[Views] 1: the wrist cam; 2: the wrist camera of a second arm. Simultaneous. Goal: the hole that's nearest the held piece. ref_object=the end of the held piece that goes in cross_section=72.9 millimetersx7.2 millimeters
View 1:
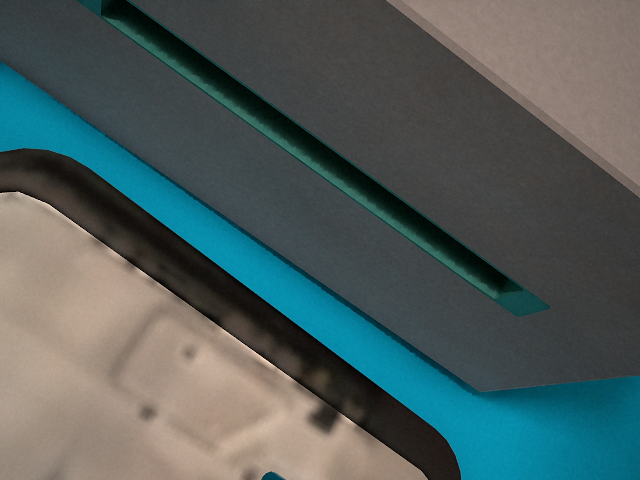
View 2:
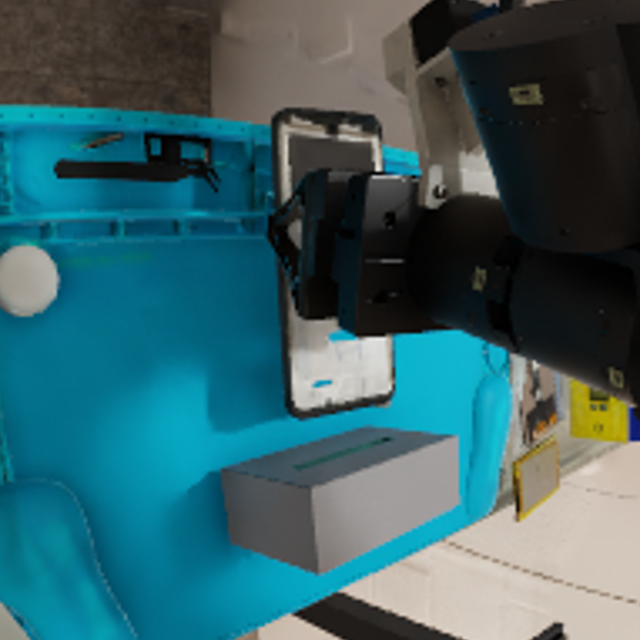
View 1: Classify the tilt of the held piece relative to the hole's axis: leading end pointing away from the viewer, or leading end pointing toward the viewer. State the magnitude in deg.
0.6 deg away
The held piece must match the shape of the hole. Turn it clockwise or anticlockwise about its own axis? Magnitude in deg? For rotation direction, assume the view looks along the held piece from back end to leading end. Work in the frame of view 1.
9.8 deg anticlockwise
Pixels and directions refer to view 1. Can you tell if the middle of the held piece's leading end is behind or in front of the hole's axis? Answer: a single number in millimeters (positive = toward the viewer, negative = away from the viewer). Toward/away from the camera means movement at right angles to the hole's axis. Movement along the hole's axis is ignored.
4.7
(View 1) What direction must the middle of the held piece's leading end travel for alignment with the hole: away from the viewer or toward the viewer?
Away
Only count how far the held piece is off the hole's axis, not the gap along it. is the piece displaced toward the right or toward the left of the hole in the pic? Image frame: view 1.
toward the right
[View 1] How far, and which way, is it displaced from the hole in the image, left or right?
6.1 mm right
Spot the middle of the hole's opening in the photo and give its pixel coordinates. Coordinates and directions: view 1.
(316, 155)
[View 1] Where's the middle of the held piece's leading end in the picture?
(269, 312)
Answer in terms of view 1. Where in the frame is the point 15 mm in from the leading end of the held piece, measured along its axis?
(205, 419)
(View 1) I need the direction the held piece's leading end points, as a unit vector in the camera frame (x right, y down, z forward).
[0.47, -0.78, 0.42]
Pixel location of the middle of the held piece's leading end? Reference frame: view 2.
(344, 410)
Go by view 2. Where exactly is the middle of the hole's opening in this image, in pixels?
(347, 452)
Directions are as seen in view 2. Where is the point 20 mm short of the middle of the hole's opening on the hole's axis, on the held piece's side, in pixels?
(344, 417)
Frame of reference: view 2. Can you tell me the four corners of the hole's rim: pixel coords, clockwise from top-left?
(295, 466), (382, 438), (392, 439), (305, 468)
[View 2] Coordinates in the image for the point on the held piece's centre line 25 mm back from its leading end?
(340, 366)
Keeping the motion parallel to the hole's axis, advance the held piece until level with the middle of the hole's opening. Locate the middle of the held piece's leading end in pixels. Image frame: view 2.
(347, 455)
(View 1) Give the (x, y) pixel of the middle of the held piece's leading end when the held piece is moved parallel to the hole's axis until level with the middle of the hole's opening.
(360, 164)
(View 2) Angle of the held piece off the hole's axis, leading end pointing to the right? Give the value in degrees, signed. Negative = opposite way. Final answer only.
-0.3
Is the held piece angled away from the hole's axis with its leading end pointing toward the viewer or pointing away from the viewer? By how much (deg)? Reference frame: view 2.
0.6 deg away
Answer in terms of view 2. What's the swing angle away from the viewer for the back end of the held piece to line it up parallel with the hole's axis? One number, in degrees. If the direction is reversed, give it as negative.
0.6
